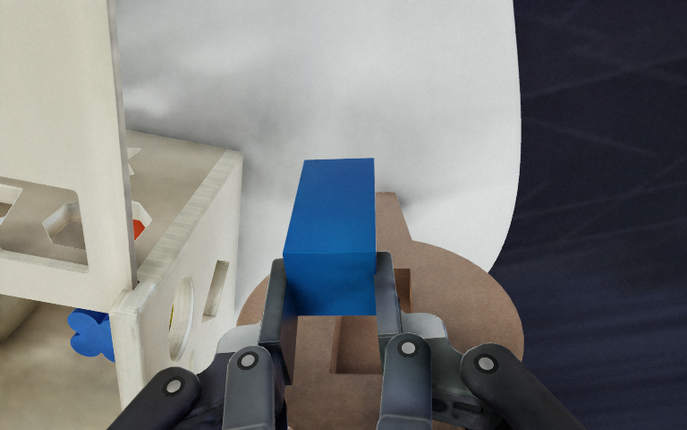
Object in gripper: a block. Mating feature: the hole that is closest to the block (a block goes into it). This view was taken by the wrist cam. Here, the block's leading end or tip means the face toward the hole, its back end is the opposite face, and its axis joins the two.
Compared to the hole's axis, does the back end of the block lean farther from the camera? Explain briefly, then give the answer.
Leading end at (339, 259)
20 mm back along its center line: (336, 219)
If it were straight, that would be at (335, 216)
The difference has a component of 2.7 px closer to the camera
At about 1.39 px/mm, that's 2.7 / 1.39 = 1.9 mm
Its back end leans asin(1.9 / 20) = 5° that way, so its leading end points farther from the camera
Final answer: no
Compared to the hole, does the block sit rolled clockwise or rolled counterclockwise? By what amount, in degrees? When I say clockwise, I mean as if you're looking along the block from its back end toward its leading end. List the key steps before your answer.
Across its leading end, its midline runs from (303, 259) to (376, 258)
Matched to the hole, that would run from (303, 259) to (376, 259)
So it's rolled about 1° counterclockwise
Final answer: counterclockwise, 1°
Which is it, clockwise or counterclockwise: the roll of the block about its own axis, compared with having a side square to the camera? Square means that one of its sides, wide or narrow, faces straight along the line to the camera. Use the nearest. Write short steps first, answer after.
Across its leading end, its midline runs from (303, 259) to (376, 258)
Square to the camera, that would run from (303, 262) to (376, 256)
So it's rolled about 6° clockwise
Final answer: clockwise
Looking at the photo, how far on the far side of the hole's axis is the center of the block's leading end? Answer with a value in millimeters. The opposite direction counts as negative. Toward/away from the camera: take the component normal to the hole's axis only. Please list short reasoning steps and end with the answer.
Leading end at (339, 259), hole at (374, 314)
Gap along the axis ≈ 28.3 mm
Pushed straight in, it lands at (344, 312)
Its miss has a component of 3.7 px farther from the camera
Scale that way ≈ 1.64 px/mm
Offset = 3.7 / 1.64 = 2.3 mm
Final answer: 2.3
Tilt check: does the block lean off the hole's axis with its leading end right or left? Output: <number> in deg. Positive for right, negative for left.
0
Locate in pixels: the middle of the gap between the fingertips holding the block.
(334, 273)
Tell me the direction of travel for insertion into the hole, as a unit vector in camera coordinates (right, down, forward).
[0.07, 0.86, 0.51]
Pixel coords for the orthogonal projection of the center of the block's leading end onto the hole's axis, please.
(372, 260)
